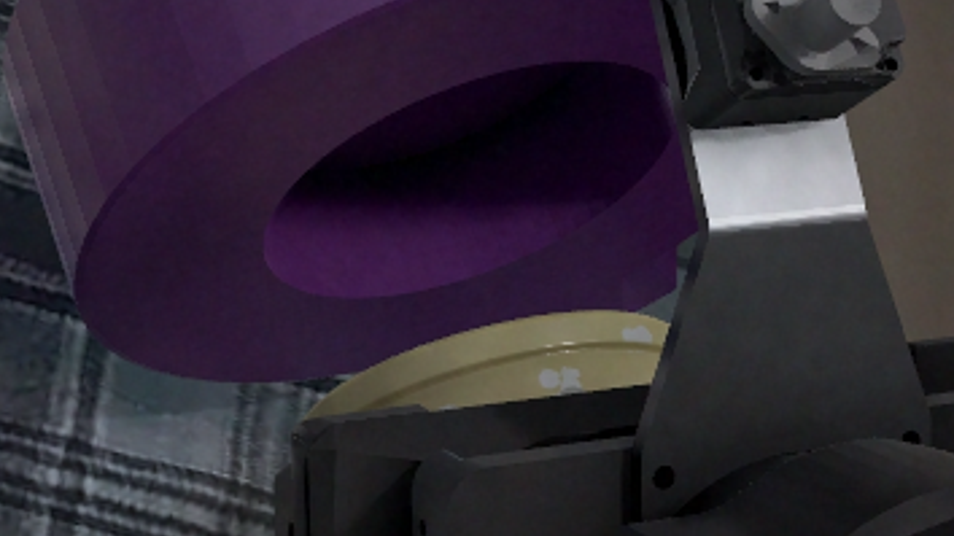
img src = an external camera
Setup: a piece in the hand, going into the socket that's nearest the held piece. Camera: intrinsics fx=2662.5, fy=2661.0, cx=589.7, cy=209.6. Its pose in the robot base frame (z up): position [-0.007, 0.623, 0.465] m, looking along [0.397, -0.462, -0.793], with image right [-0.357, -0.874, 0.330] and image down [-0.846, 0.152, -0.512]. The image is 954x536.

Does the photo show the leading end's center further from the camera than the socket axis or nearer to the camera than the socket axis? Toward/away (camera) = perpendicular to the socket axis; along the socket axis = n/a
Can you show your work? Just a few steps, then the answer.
Leading end at (490, 389), socket at (473, 185)
Gap along the axis ≈ 33.8 mm
Pushed straight in, it lands at (426, 227)
Its miss has a component of 22.3 px further from the camera
Scale that way ≈ 2.31 px/mm
Offset = 22.3 / 2.31 = 9.7 mm
=> Further
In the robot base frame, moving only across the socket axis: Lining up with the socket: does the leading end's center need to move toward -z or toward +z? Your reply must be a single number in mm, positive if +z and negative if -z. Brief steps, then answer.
Move to the right ≈ 10.6 mm, along [0.00, -0.89, 0.46]
Move further from the camera ≈ -9.7 mm, along [0.00, -0.46, -0.89]
z: 10.6 × 0.46 + -9.7 × -0.89 = 13.5 mm
=> 13.5
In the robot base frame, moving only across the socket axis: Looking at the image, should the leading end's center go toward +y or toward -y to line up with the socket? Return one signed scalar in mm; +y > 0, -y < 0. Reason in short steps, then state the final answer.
Move to the right ≈ 10.6 mm, along [0.00, -0.89, 0.46]
Move further from the camera ≈ -9.7 mm, along [0.00, -0.46, -0.89]
y: 10.6 × -0.89 + -9.7 × -0.46 = -5.0 mm
=> -5.0
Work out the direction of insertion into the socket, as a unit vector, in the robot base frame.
[1.00, 0.00, 0.00]
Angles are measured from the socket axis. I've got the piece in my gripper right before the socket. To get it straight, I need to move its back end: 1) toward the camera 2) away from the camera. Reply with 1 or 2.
1
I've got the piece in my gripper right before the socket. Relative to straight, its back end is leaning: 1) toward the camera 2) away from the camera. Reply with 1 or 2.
2
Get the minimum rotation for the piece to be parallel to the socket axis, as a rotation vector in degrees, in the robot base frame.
[0, 5, 4]
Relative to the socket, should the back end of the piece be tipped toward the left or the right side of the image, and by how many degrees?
Toward the right side, 6 degrees
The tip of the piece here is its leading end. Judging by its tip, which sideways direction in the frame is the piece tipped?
Right
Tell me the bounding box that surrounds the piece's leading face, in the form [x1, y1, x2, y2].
[294, 307, 683, 464]
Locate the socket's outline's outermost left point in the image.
(268, 266)
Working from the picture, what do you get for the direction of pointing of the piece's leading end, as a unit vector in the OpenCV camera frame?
[-0.26, -0.90, 0.36]
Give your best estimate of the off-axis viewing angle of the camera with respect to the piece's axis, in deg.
72
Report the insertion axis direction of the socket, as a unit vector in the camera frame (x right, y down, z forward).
[-0.36, -0.85, 0.40]
